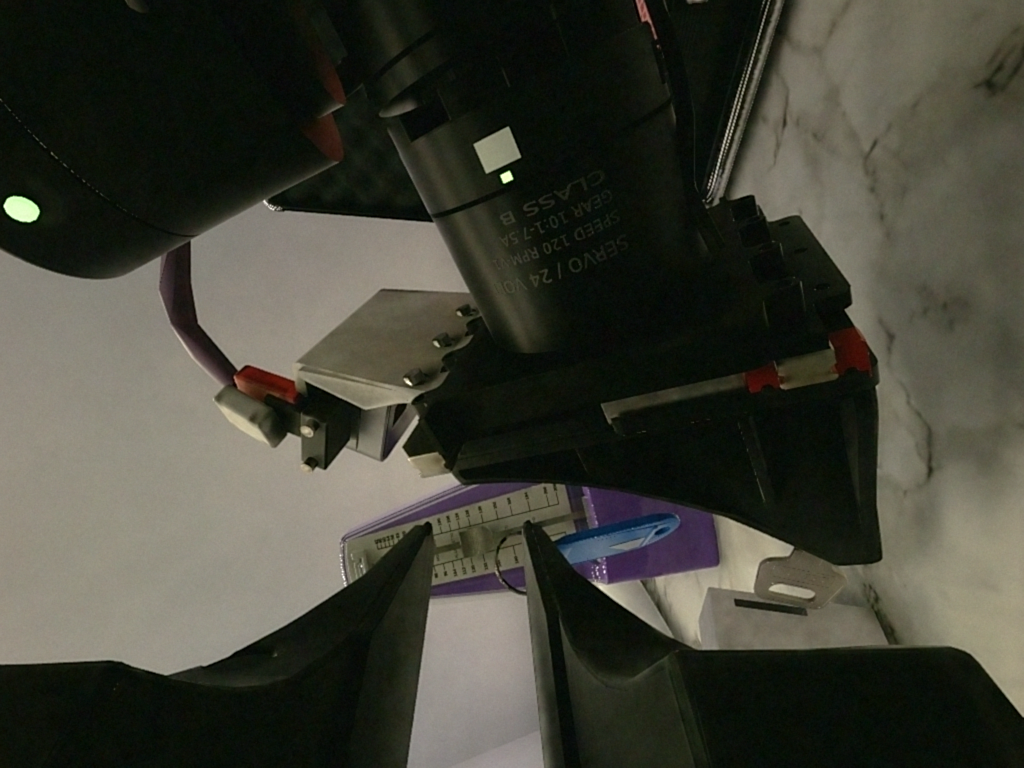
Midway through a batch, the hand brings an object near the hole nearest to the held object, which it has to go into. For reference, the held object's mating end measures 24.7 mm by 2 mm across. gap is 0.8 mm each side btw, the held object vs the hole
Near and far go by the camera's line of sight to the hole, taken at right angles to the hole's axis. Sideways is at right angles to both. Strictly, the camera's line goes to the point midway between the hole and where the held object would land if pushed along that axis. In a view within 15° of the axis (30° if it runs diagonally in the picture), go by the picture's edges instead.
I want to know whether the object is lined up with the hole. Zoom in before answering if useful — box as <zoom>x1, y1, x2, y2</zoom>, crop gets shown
<zoom>640, 490, 880, 730</zoom>
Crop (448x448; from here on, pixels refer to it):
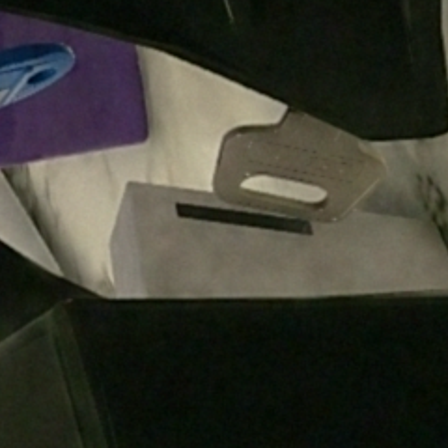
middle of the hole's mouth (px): (243, 218)
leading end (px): (272, 208)
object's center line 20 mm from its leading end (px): (312, 140)
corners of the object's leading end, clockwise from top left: (210, 190), (332, 217), (335, 227), (212, 200)
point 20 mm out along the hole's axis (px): (268, 157)
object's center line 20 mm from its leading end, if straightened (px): (303, 138)
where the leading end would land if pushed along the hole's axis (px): (241, 278)

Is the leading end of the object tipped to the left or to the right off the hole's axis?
left

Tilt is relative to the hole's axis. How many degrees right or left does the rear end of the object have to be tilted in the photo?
4° left.

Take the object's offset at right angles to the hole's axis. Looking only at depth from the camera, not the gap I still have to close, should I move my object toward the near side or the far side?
Toward the far side.

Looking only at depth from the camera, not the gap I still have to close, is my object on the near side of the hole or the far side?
It's on the near side.

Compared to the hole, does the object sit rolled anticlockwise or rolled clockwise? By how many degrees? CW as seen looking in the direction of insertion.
clockwise, 3 degrees

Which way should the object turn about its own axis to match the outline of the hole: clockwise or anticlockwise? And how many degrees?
anticlockwise, 3 degrees
